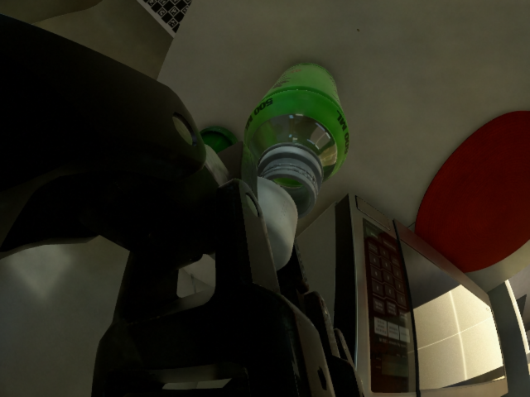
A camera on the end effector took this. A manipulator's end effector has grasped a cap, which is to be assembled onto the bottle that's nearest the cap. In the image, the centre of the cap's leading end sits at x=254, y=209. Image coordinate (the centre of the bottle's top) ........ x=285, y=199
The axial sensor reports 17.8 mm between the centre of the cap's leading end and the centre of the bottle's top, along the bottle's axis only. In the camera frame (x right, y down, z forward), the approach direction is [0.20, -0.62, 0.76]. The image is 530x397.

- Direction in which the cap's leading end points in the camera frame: [0.21, -0.63, 0.75]
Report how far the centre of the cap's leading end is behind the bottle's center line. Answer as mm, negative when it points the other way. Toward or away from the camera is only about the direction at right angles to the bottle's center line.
-6
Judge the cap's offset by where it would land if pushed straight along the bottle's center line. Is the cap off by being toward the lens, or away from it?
Toward the lens, 6 mm.
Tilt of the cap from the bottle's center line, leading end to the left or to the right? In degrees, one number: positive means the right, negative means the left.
0.3
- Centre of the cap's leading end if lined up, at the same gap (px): x=278, y=229
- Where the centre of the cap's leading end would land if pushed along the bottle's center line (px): x=265, y=180
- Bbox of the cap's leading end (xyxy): [214, 173, 297, 239]
